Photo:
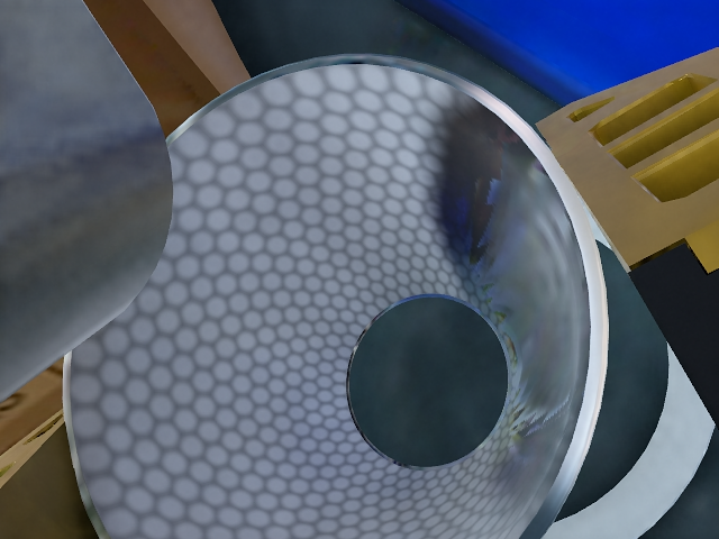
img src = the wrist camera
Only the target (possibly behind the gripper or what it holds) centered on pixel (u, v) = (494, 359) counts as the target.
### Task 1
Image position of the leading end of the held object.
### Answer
(425, 379)

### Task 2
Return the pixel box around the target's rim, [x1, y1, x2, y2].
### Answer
[339, 208, 675, 533]

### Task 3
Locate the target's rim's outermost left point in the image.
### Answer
(337, 379)

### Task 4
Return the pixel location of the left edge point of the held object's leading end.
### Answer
(338, 391)

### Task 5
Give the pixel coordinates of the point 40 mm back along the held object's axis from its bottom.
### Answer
(313, 340)

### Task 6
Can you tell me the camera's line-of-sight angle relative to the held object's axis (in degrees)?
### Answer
22 degrees

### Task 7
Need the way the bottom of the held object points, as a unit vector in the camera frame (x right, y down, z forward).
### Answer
[0.43, 0.24, 0.87]

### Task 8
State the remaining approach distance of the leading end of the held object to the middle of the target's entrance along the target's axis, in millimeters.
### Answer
36.8 mm

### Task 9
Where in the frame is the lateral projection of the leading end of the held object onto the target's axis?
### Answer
(443, 297)

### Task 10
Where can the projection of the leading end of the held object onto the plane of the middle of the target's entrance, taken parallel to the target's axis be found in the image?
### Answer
(480, 429)

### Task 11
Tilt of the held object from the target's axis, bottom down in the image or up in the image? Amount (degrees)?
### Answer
Up, 9 degrees

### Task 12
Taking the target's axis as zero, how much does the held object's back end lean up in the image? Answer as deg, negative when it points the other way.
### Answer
-9

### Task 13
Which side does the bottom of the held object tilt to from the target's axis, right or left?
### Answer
Right

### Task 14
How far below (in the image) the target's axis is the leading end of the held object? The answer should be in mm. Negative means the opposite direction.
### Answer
14.7

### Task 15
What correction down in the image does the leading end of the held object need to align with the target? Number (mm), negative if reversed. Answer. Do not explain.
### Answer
-14.7

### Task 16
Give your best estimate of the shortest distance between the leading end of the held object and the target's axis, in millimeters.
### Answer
15.2 mm
